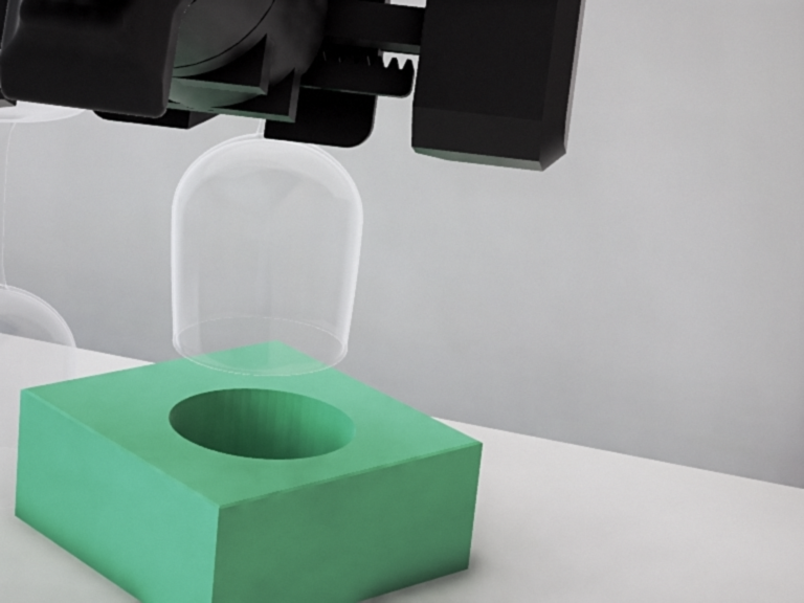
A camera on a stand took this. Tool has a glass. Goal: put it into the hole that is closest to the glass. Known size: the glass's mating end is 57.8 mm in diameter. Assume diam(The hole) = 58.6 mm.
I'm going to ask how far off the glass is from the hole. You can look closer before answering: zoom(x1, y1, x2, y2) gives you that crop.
zoom(50, 90, 500, 540)
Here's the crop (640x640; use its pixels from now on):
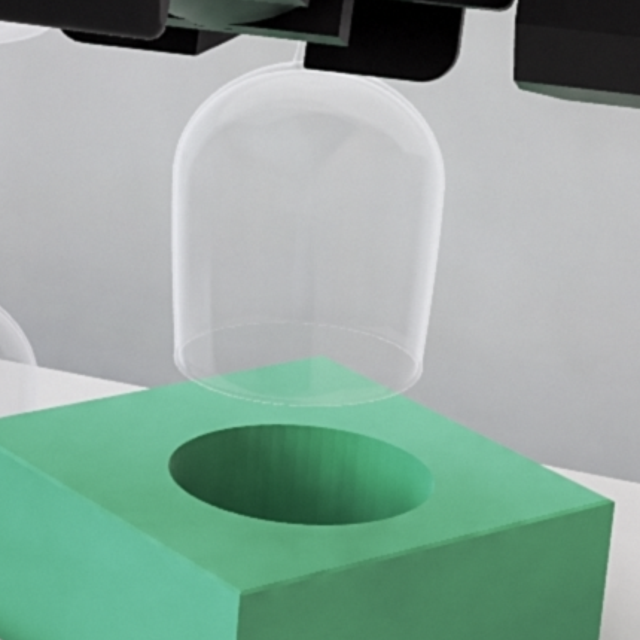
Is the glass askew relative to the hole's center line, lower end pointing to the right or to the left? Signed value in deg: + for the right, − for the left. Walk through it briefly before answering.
Lower end at (298, 363)
50 mm back along its center line: (312, 144)
If it were straight, that would be at (316, 144)
The difference has a component of 3.9 px to the left
At about 4.68 px/mm, that's 3.9 / 4.68 = 0.8 mm
Its upper end leans asin(0.8 / 50) = 1° that way, so its lower end points to the right
Answer: 1
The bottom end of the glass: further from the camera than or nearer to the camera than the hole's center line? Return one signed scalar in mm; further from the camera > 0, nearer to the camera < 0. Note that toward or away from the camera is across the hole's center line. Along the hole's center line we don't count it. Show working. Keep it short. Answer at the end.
Lower end at (298, 363), hole at (301, 472)
Gap along the axis ≈ 23.7 mm
Pushed straight in, it lands at (290, 464)
Its miss has a component of 7.6 px further from the camera
Scale that way ≈ 1.68 px/mm
Offset = 7.6 / 1.68 = 4.5 mm
Answer: 4.5
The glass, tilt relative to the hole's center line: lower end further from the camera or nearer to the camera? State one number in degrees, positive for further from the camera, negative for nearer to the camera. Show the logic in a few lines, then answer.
If it were straight, the glass would be seen about 70° from end-on
It's seen about 70° from end-on
Its upper end leans 70 - 70 = 0°
Answer: 0
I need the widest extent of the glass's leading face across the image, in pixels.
248 px
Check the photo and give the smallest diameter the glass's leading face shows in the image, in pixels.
85 px
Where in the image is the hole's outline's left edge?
(168, 462)
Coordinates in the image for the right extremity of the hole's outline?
(434, 483)
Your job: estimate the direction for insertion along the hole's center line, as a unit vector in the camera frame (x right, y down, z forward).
[-0.10, 0.94, 0.31]
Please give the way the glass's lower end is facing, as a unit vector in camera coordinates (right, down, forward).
[-0.08, 0.94, 0.32]
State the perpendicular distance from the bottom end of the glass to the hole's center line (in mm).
5.3 mm
